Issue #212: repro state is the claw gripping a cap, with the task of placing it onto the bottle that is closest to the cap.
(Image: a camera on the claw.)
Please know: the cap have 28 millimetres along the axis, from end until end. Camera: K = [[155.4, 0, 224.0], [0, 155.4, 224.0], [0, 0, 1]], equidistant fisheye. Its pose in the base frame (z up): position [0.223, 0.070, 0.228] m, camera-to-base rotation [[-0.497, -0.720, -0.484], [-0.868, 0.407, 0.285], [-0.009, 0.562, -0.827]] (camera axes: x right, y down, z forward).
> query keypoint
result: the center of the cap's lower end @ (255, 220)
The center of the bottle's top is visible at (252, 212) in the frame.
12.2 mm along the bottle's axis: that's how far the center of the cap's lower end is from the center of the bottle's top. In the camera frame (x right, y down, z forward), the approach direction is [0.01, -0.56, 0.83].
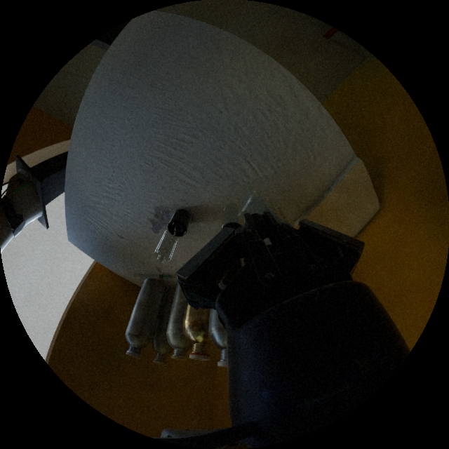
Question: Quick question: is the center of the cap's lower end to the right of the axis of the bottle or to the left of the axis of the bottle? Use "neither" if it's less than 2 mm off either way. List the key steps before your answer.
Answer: Leading end at (255, 220), bottle at (252, 212)
Gap along the axis ≈ 12.2 mm
Pushed straight on, it lands at (253, 215)
Its miss has a component of 0.1 px to the right
Scale that way ≈ 0.8 px/mm
Offset = 0.1 / 0.8 = 0.1 mm
Answer: neither
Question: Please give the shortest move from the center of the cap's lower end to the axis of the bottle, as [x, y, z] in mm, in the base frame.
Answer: [3.4, -0.5, 0.0]
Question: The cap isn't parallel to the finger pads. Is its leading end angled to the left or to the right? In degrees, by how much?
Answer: 0 deg
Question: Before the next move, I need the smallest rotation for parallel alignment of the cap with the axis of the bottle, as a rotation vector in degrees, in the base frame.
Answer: [-2, 1, 0]
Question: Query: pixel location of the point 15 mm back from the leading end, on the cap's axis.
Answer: (257, 227)
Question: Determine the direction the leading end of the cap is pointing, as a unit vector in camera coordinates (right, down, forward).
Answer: [-0.03, -0.56, 0.83]
